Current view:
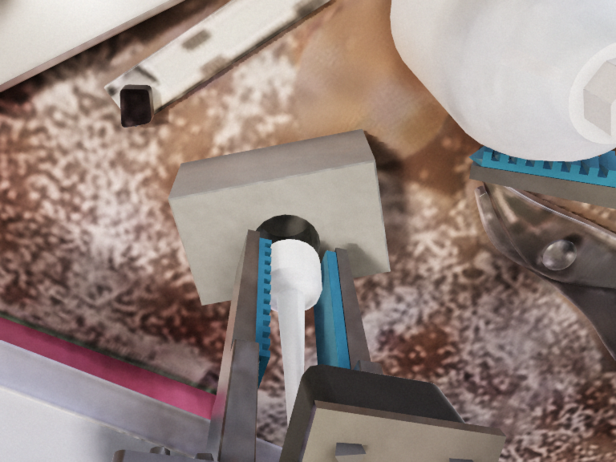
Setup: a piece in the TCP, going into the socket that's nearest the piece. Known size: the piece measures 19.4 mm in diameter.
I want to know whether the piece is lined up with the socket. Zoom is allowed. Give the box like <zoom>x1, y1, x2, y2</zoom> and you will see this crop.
<zoom>140, 120, 470, 450</zoom>
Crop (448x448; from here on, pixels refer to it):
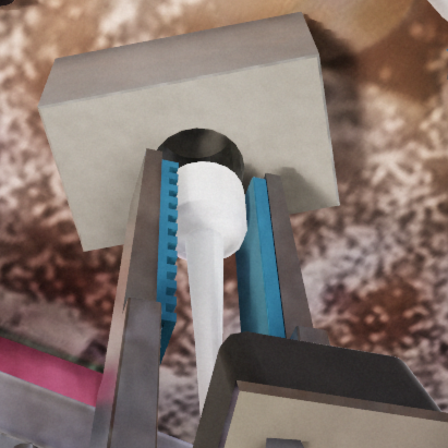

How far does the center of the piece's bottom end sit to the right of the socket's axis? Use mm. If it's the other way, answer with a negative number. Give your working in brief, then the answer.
Leading end at (202, 193), socket at (198, 170)
Gap along the axis ≈ 7.8 mm
Pushed straight in, it lands at (201, 177)
Its miss has a component of 3.3 px to the right
Scale that way ≈ 4.17 px/mm
Offset = 3.3 / 4.17 = 0.8 mm
=> 0.8

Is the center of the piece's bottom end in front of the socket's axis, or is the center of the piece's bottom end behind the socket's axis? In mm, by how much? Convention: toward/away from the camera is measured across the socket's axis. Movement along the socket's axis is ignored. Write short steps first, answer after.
Leading end at (202, 193), socket at (198, 170)
Gap along the axis ≈ 7.8 mm
Pushed straight in, it lands at (201, 177)
Its miss has a component of 7.1 px away from the viewer
Scale that way ≈ 3.64 px/mm
Offset = 7.1 / 3.64 = 2.0 mm
=> Behind, 2.0 mm

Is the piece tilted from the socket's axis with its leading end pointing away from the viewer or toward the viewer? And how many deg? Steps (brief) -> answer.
If it were straight, the piece would be seen about 31° from end-on
It's seen about 41° from end-on
Its back end leans 41 - 31 = 10° away from the viewer, so its leading end points toward the viewer
=> Toward, 10 degrees
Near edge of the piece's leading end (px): (201, 160)
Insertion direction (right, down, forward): [-0.05, -0.46, 0.88]
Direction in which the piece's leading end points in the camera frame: [-0.05, -0.61, 0.79]
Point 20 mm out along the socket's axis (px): (199, 214)
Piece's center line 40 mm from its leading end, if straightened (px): (207, 301)
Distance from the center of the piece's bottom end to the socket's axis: 2.1 mm
